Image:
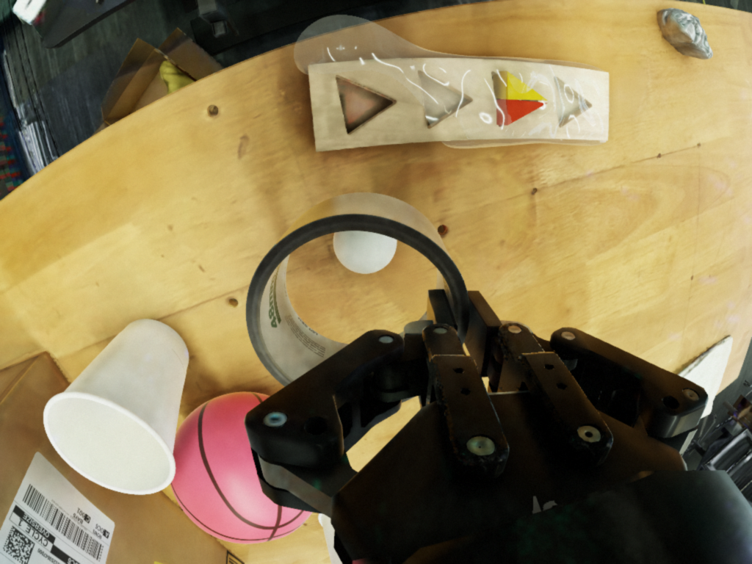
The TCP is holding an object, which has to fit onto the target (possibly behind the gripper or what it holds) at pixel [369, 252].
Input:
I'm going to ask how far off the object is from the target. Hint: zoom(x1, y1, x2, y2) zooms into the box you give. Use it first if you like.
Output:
zoom(220, 170, 520, 470)
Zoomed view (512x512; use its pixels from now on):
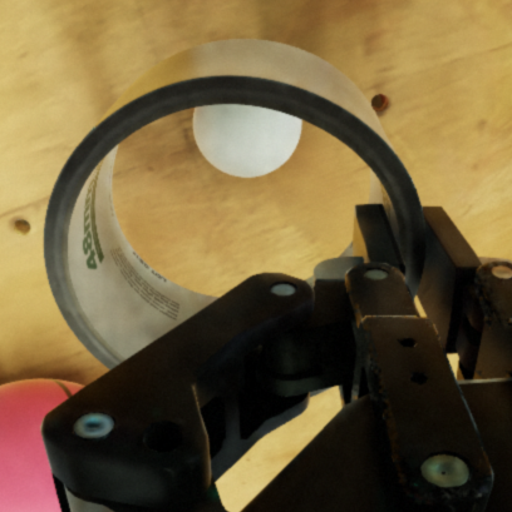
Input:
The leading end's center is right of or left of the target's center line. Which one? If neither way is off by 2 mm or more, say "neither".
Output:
left
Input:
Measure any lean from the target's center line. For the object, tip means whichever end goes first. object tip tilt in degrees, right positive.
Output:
9
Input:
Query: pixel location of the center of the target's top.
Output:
(255, 141)
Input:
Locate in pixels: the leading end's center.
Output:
(237, 186)
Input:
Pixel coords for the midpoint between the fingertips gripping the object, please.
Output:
(397, 237)
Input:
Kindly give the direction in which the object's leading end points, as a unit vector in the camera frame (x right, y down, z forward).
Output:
[0.02, -0.38, 0.92]
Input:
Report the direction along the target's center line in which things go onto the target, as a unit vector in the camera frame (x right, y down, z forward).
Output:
[-0.16, -0.41, 0.90]
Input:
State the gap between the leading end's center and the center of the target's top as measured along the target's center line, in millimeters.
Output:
29
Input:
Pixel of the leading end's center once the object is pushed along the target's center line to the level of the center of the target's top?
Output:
(227, 150)
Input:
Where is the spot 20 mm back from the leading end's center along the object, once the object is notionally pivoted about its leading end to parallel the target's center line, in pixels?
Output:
(246, 215)
